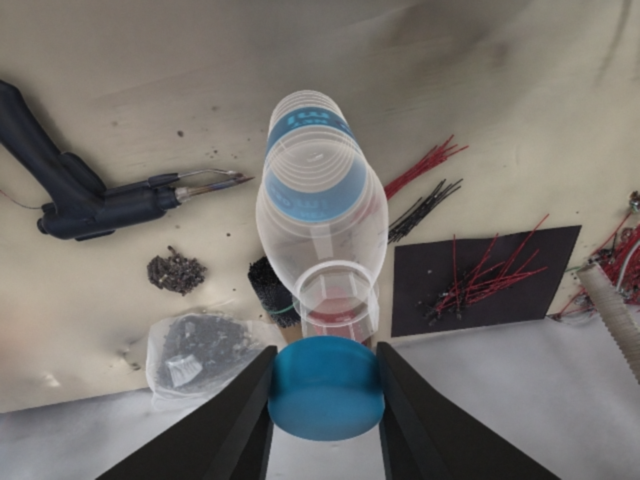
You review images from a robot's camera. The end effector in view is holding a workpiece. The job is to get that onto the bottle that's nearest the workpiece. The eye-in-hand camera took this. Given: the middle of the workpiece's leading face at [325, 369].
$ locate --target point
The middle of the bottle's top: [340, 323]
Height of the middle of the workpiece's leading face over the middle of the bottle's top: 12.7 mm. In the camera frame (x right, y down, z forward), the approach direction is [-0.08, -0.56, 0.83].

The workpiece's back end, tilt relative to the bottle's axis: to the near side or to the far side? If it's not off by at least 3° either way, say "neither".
neither
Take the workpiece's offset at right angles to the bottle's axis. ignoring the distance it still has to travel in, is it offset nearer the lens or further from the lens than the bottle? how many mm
further from the lens, 5.4 mm
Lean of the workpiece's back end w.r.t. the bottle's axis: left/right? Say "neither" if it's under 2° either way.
left
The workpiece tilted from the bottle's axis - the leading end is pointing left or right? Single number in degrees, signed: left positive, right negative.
-5
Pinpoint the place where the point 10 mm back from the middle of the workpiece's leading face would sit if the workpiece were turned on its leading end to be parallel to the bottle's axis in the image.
[329, 400]
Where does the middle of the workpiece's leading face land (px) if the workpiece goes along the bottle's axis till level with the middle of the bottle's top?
[322, 337]
